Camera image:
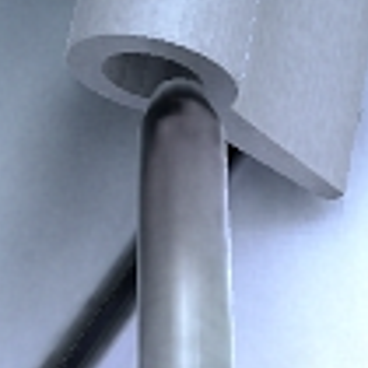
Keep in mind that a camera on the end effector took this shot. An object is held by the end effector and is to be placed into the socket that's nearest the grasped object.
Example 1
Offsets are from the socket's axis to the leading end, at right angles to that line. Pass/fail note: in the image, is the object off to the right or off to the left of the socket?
Off to the right
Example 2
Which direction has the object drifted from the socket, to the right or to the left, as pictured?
It has drifted to the right.
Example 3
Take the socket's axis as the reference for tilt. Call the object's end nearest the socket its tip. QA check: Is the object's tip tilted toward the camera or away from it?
The tip is tilted 19° away from the camera.
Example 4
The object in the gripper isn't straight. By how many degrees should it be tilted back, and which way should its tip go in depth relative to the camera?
19°, tip toward the camera
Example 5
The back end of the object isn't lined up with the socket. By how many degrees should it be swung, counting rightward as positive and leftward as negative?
-9°
